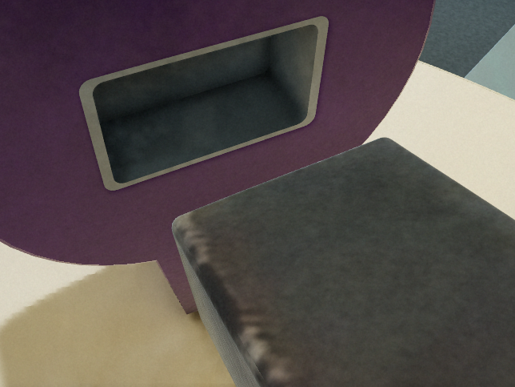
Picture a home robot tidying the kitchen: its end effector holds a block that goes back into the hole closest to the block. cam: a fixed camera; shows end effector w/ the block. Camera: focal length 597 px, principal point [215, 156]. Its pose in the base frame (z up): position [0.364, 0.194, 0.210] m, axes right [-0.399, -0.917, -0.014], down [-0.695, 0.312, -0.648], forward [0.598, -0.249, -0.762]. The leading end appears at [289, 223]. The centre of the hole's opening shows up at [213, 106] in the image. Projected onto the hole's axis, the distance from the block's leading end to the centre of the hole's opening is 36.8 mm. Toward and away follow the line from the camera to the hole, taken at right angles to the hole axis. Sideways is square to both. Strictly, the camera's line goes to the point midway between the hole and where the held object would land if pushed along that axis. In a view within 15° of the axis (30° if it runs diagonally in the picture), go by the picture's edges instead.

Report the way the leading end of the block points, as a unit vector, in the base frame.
[0.94, 0.00, -0.34]
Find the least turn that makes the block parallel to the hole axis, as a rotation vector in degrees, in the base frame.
[0, -20, 0]
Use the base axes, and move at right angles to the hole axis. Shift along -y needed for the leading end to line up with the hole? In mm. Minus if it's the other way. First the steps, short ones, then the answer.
Move right ≈ -0.7 mm, along [0.00, -0.93, 0.36]
Move farther from the camera ≈ -2.8 mm, along [0.00, -0.36, -0.93]
y: -0.7 × -0.93 + -2.8 × -0.36 = 1.7 mm
So: -1.7
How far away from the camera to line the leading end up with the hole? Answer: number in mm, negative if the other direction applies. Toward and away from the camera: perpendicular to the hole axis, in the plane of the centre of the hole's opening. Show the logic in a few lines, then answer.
Leading end at [289, 223], hole at [213, 106]
Gap along the axis ≈ 36.8 mm
Pushed straight in, it lands at [219, 110]
Its miss has a component of 7.4 px farther from the camera
Scale that way ≈ 2.65 px/mm
Offset = 7.4 / 2.65 = 2.8 mm
So: -2.8
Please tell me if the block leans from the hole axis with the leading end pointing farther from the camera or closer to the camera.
farther
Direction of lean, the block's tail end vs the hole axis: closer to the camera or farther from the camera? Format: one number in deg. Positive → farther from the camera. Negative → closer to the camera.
-19
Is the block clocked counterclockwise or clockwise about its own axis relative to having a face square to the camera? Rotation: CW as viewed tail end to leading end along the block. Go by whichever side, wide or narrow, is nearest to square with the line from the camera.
clockwise
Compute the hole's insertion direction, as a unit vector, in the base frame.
[1.00, 0.00, 0.00]
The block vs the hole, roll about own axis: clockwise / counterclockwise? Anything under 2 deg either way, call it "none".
counterclockwise
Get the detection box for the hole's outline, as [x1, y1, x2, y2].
[90, 18, 321, 186]
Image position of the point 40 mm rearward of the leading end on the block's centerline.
[408, 358]
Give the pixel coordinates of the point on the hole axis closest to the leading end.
[283, 220]
